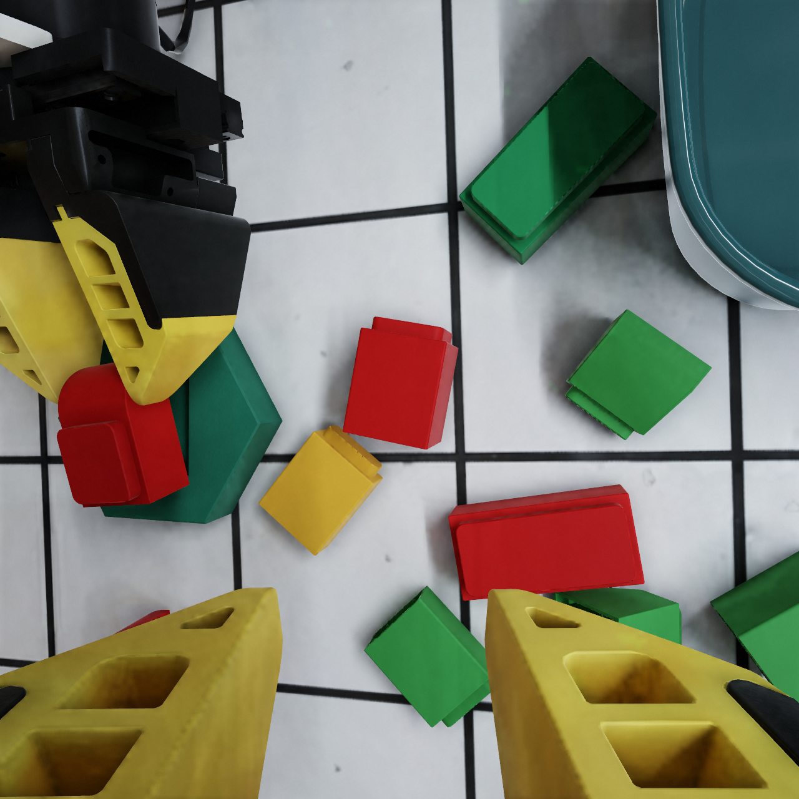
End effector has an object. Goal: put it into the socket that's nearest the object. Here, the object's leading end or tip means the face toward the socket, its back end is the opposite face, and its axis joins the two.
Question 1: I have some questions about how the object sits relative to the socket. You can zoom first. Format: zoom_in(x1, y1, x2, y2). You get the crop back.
zoom_in(60, 330, 290, 560)
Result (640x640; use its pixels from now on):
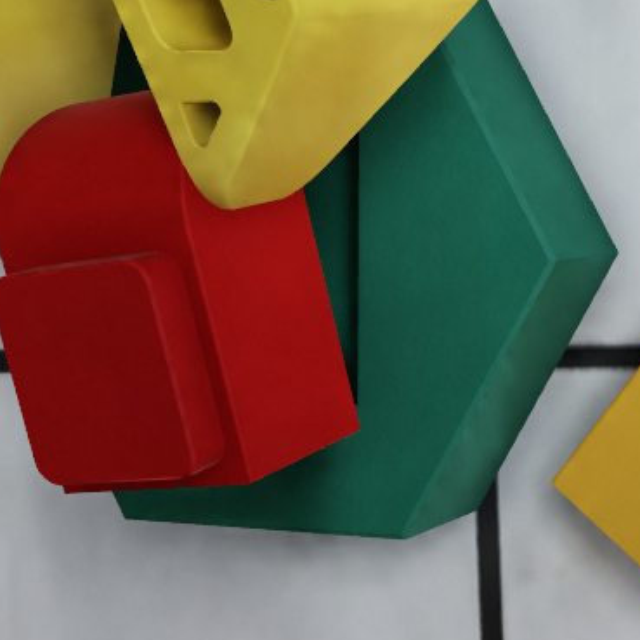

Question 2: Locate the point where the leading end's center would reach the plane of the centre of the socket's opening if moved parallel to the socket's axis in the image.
(340, 252)

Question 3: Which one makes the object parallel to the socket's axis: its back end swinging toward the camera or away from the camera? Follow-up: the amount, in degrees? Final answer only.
Toward, 9 degrees

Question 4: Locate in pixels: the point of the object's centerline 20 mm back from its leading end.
(100, 303)

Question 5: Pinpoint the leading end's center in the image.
(226, 263)

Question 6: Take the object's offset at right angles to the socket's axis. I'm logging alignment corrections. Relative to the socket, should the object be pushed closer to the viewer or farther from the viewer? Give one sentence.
It should be pushed farther from the viewer.

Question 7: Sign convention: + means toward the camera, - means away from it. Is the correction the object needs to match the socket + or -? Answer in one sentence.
The correction is -.

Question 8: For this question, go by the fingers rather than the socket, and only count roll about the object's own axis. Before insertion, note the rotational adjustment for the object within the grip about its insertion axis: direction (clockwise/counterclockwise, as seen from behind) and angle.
Clockwise, 6°

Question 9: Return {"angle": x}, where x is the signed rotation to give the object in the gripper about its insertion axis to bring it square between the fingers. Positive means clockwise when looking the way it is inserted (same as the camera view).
{"angle": 6}

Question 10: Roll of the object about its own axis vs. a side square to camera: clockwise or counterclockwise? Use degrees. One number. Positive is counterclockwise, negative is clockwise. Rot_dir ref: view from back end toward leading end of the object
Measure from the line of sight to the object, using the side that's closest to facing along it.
-8

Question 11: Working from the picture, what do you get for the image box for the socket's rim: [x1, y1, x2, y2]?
[164, 87, 359, 421]

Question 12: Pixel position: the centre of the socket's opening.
(260, 252)

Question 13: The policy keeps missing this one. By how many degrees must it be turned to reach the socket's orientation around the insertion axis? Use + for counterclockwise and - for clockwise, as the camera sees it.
-8°

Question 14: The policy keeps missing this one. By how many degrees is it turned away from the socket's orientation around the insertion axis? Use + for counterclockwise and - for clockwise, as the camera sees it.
8°

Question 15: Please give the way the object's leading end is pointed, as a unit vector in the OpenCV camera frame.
[0.36, -0.20, 0.91]

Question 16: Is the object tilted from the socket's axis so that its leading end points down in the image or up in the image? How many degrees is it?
Up, 10 degrees
